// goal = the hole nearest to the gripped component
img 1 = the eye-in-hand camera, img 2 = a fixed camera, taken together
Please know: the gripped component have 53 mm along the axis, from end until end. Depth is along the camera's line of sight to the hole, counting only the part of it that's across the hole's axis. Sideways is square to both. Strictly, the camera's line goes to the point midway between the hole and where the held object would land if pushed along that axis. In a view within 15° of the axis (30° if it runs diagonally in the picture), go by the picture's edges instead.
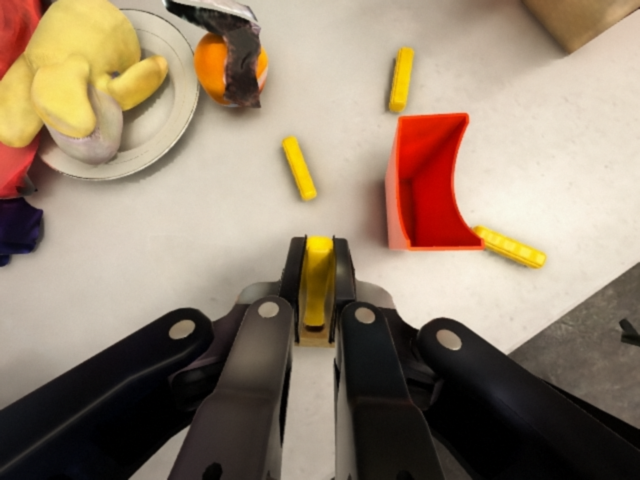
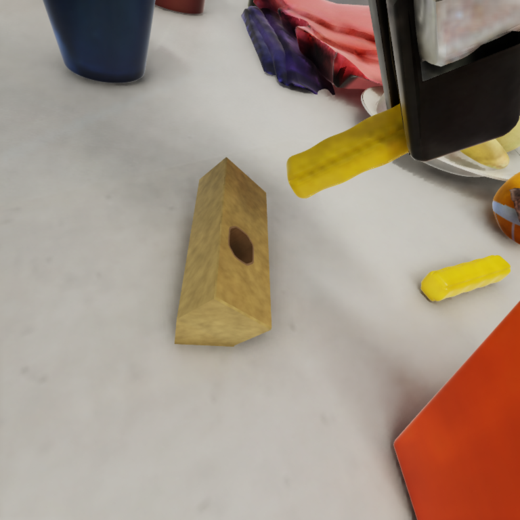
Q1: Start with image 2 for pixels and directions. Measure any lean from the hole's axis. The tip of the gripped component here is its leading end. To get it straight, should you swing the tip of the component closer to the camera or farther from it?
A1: farther
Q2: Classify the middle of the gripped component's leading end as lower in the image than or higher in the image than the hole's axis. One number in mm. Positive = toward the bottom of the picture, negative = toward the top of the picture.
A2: -8
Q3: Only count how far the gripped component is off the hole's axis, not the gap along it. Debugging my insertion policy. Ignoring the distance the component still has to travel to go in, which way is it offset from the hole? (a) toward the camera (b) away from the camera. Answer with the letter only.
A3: a
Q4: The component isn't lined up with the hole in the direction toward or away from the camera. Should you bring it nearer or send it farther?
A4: Farther
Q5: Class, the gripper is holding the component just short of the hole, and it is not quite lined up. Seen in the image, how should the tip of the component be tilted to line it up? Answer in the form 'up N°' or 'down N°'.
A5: down 9°
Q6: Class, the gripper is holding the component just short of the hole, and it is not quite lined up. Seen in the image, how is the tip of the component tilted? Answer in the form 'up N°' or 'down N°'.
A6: up 9°
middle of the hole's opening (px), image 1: [314, 323]
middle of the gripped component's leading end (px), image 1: [314, 319]
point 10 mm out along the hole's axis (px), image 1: [315, 316]
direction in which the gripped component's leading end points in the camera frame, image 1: [-0.05, 0.80, 0.60]
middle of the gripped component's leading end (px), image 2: [291, 180]
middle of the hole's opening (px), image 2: [241, 245]
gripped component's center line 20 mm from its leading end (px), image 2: [358, 149]
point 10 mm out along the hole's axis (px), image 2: [262, 231]
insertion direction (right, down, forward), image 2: [-0.75, 0.43, 0.50]
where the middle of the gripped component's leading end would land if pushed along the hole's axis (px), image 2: [220, 229]
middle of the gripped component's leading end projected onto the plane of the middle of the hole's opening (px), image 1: [313, 338]
